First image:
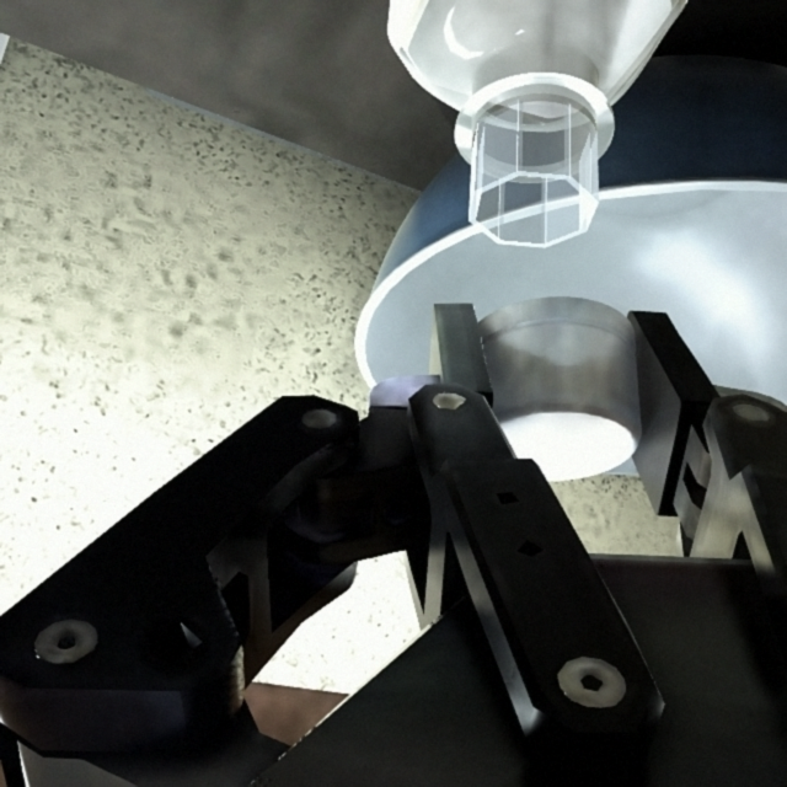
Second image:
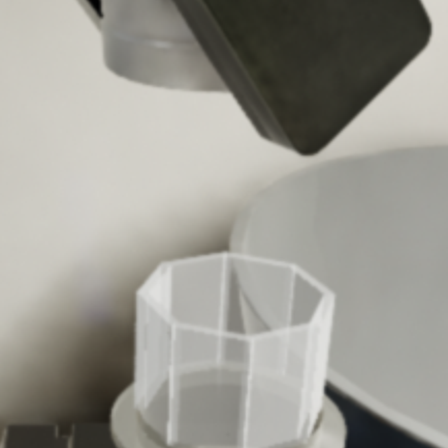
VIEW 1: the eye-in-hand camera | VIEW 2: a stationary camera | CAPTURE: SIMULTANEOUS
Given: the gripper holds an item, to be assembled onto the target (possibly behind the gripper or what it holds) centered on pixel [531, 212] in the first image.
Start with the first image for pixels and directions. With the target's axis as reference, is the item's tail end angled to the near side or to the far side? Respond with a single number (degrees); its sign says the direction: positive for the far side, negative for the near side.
-5

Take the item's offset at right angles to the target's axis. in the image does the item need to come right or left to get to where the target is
left

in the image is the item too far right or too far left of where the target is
too far right

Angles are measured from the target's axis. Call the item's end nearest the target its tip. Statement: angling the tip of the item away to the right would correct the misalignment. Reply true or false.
true

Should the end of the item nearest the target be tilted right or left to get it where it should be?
right

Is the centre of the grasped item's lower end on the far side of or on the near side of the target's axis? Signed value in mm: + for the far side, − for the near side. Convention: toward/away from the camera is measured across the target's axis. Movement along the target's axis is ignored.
-0.1
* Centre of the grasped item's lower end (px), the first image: [548, 344]
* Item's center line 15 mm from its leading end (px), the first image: [552, 414]
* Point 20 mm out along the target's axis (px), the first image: [529, 297]
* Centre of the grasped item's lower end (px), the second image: [236, 57]
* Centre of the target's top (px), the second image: [238, 292]
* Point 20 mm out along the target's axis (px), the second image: [249, 147]
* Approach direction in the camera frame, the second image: [-0.11, 0.86, 0.50]
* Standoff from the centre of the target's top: 30.2 mm
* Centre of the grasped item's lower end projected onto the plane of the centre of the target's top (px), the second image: [220, 283]
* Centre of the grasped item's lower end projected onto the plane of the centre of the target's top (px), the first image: [549, 211]

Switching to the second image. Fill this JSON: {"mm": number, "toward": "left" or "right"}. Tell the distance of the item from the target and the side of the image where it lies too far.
{"mm": 2.4, "toward": "left"}
